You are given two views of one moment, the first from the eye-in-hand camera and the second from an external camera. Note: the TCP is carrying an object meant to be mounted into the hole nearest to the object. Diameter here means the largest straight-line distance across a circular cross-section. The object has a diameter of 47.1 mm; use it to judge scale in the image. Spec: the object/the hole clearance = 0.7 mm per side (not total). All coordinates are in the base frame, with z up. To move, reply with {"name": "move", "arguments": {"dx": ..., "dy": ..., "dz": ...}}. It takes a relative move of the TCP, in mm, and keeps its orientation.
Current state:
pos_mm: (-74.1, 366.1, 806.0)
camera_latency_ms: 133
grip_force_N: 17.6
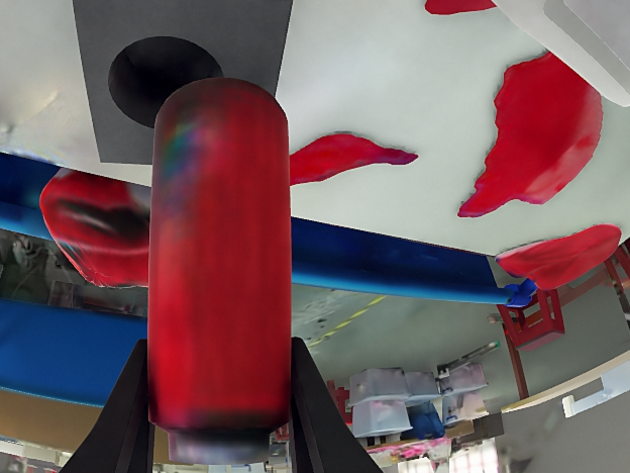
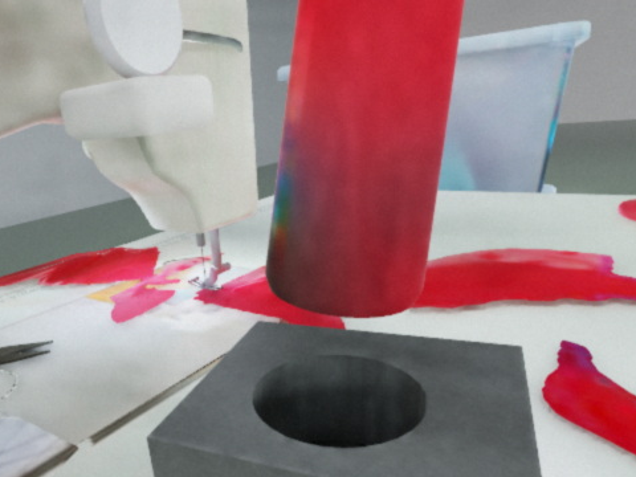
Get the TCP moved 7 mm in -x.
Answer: {"name": "move", "arguments": {"dx": -7.0, "dy": 0.0, "dz": 0.0}}
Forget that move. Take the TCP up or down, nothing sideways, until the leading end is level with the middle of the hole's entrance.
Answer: {"name": "move", "arguments": {"dx": 0.0, "dy": 0.0, "dz": -24.2}}
